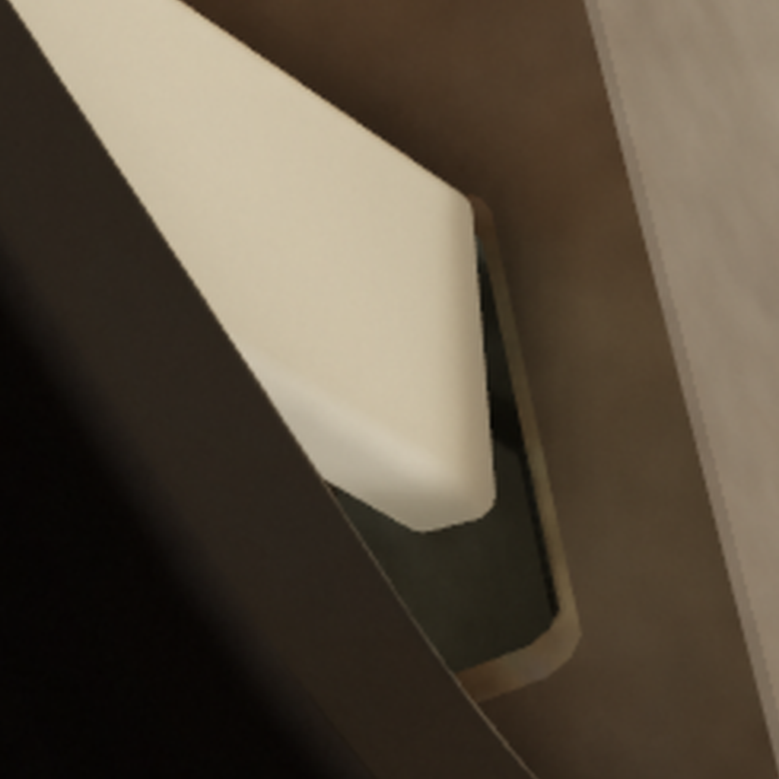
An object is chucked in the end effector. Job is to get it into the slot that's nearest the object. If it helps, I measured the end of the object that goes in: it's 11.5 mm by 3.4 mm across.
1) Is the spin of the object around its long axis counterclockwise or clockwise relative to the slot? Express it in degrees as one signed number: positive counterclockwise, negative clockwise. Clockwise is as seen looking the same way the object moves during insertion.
-8
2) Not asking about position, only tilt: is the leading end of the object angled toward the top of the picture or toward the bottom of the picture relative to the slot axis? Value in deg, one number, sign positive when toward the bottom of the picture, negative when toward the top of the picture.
-1
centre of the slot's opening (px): (425, 453)
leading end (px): (448, 365)
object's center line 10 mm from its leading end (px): (271, 253)
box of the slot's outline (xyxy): [301, 215, 566, 705]
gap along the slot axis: 1 mm
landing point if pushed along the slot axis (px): (464, 376)
